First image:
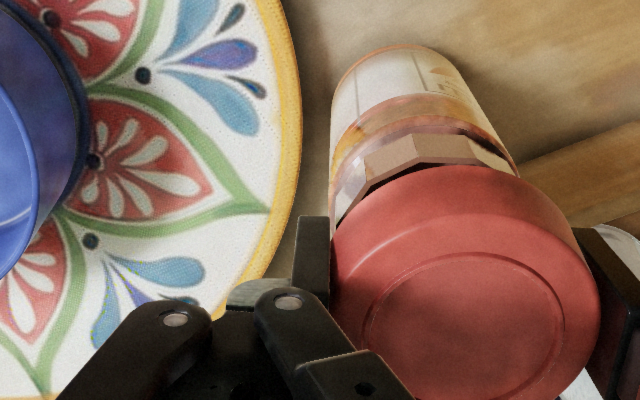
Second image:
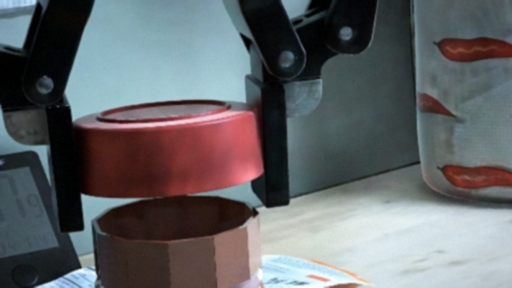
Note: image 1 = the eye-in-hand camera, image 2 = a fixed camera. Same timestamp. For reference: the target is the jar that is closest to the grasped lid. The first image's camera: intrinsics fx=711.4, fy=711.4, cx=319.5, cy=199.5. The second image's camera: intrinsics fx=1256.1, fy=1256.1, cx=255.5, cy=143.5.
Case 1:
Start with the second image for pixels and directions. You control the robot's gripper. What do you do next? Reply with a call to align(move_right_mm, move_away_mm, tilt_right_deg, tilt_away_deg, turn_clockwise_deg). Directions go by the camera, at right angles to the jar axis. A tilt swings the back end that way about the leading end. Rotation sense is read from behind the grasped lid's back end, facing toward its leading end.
align(0.9, -0.1, 1, -5, 0)

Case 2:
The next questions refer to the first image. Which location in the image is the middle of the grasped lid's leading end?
(448, 279)

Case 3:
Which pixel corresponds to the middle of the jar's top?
(437, 253)

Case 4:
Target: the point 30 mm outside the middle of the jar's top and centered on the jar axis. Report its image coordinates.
(458, 324)

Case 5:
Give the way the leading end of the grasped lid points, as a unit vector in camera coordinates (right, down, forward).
[0.01, -0.48, 0.88]

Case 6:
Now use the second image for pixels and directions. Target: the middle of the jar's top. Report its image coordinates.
(175, 216)

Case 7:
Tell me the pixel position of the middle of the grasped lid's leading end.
(169, 178)

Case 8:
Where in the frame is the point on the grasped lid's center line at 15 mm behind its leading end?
(164, 128)

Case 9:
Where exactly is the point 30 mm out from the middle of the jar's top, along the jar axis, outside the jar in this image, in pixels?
(167, 118)

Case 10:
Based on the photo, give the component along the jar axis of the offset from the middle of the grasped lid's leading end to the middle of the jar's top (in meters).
0.012

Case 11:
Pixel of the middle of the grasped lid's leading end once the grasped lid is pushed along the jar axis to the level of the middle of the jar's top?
(172, 216)

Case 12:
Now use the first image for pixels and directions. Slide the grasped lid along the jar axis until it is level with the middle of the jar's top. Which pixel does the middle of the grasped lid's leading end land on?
(440, 254)

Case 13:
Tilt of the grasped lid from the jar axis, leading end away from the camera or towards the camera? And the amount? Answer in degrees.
4° towards

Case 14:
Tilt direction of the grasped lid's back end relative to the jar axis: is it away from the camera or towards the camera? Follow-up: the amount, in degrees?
4° away
